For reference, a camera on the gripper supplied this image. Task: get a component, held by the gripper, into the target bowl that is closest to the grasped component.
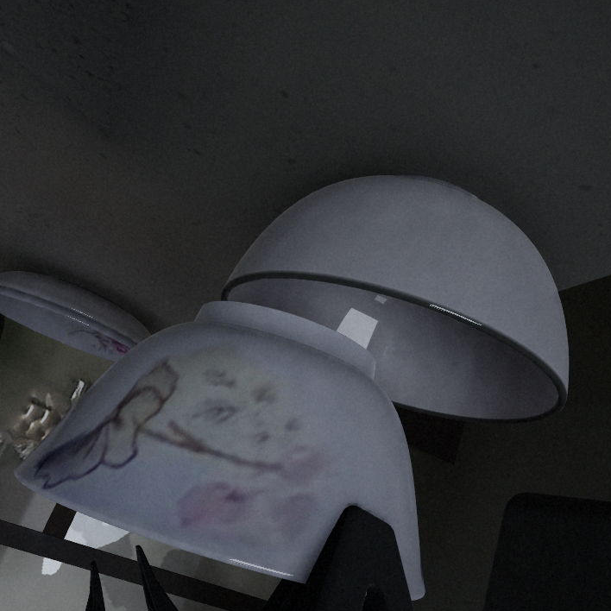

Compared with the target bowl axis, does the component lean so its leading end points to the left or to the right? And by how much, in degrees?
2° left
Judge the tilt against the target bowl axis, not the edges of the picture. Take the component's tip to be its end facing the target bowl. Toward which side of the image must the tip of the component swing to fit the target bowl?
Right
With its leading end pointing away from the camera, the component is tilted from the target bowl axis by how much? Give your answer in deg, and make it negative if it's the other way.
-2
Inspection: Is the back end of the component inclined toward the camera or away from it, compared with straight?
The back end is inclined 2° away from the camera.
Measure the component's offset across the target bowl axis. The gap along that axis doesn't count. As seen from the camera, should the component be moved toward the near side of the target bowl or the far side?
far
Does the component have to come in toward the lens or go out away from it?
out
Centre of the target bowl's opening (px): [382, 362]
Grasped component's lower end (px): [288, 338]
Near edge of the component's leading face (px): [288, 311]
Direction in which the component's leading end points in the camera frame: [0.28, -0.91, 0.30]
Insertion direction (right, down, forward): [0.32, -0.89, 0.33]
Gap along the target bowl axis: 3.0 mm
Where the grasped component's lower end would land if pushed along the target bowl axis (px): [292, 329]
